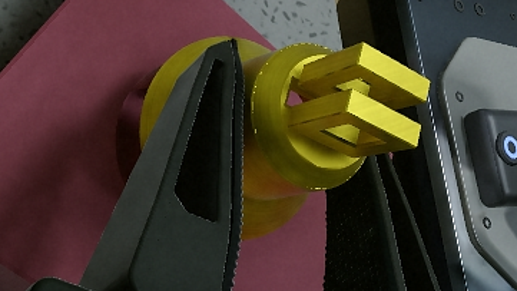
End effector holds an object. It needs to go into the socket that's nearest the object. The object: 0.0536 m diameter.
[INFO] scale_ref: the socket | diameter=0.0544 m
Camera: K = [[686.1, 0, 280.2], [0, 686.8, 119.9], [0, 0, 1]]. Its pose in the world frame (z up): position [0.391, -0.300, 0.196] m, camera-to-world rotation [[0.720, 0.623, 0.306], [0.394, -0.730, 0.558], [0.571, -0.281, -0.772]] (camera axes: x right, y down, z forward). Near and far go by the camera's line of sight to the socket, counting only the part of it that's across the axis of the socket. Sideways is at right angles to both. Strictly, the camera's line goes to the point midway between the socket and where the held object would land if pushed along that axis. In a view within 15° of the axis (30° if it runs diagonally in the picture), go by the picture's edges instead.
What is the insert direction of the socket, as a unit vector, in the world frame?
[0.00, 0.00, -1.00]
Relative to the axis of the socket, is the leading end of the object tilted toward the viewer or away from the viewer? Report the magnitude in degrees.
away, 6 deg
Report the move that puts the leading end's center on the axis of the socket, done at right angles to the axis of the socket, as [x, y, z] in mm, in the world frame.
[0.3, 0.9, 0.0]
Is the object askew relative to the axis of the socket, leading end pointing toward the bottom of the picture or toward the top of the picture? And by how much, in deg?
up, 6 deg
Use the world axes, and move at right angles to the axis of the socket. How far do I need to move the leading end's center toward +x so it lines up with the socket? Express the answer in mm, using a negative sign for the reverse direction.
0
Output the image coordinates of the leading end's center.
(236, 136)
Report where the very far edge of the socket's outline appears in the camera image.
(274, 116)
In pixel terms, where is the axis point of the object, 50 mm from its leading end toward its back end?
(355, 104)
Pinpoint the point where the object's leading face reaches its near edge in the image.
(149, 179)
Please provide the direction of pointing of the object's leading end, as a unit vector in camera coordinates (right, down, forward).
[-0.53, 0.15, 0.83]
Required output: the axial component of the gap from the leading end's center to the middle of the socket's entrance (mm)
17 mm
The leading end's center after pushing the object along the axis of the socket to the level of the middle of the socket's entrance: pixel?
(205, 152)
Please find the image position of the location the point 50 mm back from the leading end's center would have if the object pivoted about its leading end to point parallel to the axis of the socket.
(363, 72)
